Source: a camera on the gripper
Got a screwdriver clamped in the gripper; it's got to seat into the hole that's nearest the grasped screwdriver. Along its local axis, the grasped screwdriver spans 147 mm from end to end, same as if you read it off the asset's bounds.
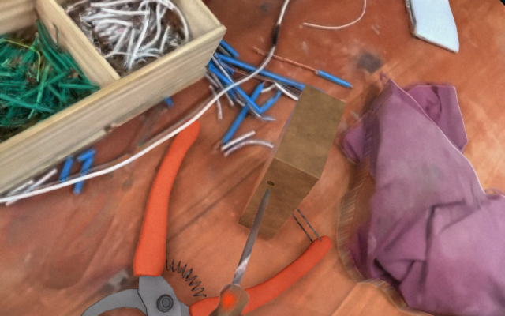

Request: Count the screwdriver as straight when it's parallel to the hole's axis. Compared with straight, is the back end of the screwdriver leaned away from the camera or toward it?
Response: Toward the camera
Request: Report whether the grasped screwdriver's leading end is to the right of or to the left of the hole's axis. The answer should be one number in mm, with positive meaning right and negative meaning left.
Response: 0.3
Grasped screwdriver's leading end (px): x=268, y=190
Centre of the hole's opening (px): x=270, y=183
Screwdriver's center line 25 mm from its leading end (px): x=257, y=223
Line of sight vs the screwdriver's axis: 51°
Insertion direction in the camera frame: [0.36, -0.76, 0.55]
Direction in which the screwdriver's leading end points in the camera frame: [0.27, -0.69, 0.67]
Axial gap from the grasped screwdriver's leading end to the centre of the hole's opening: 6.9 mm
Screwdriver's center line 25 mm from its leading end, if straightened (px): x=253, y=225
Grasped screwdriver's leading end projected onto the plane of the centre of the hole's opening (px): x=272, y=180
